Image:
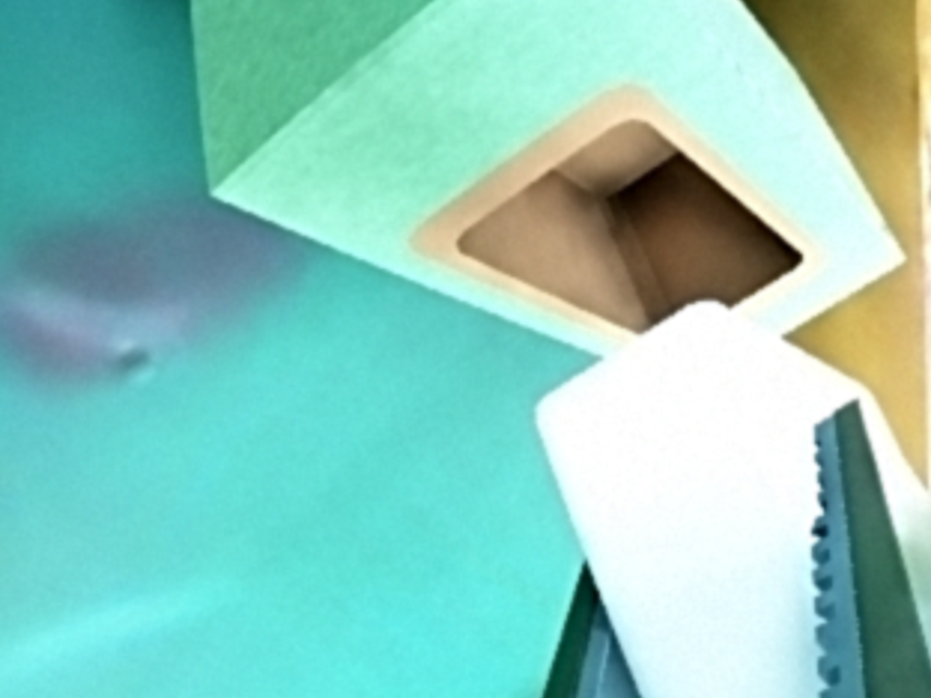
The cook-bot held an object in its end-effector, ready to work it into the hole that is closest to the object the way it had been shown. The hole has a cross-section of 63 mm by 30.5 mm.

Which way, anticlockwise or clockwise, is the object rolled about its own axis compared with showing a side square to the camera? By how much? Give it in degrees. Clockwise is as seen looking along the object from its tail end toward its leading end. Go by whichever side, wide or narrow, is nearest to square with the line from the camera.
19 degrees anticlockwise
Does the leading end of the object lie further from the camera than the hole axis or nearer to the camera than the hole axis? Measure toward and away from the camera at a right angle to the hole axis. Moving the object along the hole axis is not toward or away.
nearer
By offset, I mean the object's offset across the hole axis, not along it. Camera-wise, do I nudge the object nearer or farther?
farther
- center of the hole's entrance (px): [653, 253]
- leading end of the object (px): [720, 389]
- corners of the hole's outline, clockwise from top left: [444, 245], [634, 110], [809, 260], [666, 348]
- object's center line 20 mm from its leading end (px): [779, 520]
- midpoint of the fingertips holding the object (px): [771, 548]
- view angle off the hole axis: 61 degrees
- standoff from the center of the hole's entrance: 25.0 mm
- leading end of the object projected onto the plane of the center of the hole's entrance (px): [653, 243]
